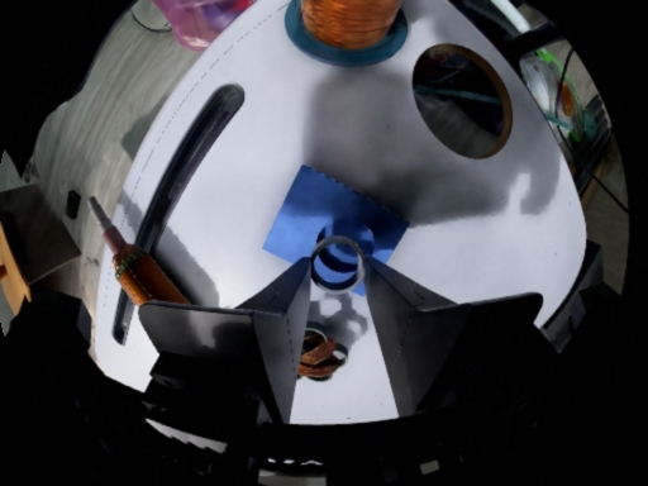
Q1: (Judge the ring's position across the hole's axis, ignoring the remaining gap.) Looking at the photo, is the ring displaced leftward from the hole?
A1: Yes

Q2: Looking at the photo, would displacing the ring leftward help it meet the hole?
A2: No

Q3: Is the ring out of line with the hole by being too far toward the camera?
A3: No

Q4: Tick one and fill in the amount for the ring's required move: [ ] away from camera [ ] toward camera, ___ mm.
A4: Toward camera, 4.5 mm

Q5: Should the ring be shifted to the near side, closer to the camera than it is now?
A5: Yes
